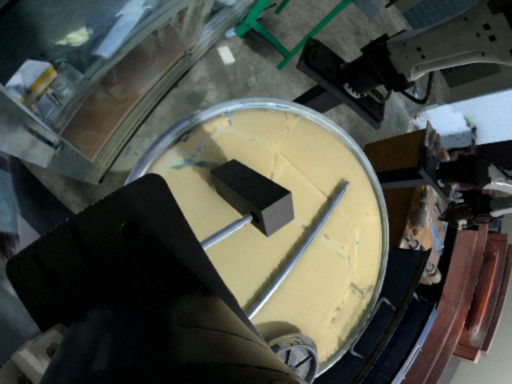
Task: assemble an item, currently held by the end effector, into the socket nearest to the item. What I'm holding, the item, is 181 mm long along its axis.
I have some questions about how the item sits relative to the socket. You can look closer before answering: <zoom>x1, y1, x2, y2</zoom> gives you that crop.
<zoom>200, 180, 300, 280</zoom>
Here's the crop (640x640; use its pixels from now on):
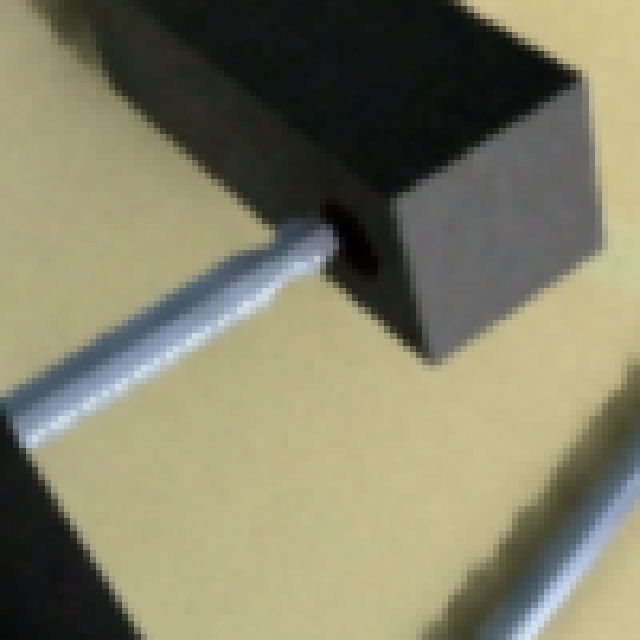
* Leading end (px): (324,232)
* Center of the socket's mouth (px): (349,239)
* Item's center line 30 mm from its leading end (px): (114,364)
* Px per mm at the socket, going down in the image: 8.2
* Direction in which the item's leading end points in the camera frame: [0.79, -0.47, 0.39]
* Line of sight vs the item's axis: 72°
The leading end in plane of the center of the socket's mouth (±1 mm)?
No
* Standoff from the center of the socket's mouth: 3.1 mm
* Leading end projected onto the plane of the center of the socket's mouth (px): (345,219)
